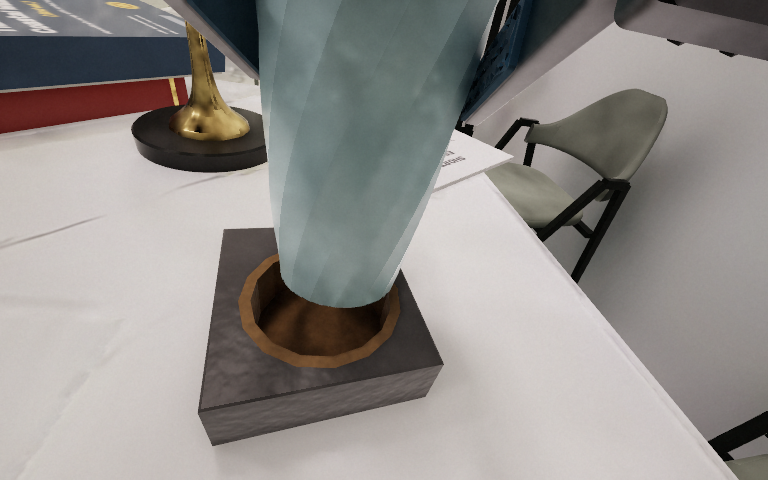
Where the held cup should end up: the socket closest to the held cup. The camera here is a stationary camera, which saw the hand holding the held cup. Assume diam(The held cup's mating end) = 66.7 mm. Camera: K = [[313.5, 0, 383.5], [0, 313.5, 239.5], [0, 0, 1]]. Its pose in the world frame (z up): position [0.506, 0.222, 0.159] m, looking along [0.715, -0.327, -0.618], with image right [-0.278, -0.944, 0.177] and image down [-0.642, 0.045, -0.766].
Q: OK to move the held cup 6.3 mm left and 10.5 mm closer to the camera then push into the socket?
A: Not yet. Swing the held cup's upper end 11 degrees closer to the camera, pivoting on its leading end. Then make that move, and slide it straight in.
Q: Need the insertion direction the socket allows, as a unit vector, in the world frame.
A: [0.00, 0.00, -1.00]
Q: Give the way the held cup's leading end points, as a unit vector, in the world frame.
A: [-0.19, 0.07, -0.98]
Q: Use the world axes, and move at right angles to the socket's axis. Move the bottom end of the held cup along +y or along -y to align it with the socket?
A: +y
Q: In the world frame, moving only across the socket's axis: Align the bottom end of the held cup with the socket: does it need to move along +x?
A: No
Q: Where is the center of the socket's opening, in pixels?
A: [323, 294]
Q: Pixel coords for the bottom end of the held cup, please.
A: [338, 270]
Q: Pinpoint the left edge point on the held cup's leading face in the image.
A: [281, 264]
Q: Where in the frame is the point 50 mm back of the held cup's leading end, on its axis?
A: [351, 179]
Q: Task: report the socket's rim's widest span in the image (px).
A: 139 px
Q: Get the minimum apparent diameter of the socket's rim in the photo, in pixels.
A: 106 px
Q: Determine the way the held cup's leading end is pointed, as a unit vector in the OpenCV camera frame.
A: [-0.19, 0.87, 0.45]
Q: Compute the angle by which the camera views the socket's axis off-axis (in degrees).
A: 41 degrees
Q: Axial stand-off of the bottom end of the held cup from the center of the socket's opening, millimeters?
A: 7.3 mm
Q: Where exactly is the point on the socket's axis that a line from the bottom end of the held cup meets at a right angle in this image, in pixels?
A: [324, 284]
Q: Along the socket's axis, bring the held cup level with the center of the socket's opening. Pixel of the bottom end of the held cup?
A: [337, 280]
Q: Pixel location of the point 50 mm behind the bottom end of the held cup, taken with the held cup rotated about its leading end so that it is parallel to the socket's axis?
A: [349, 188]
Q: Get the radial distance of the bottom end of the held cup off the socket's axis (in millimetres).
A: 12.2 mm
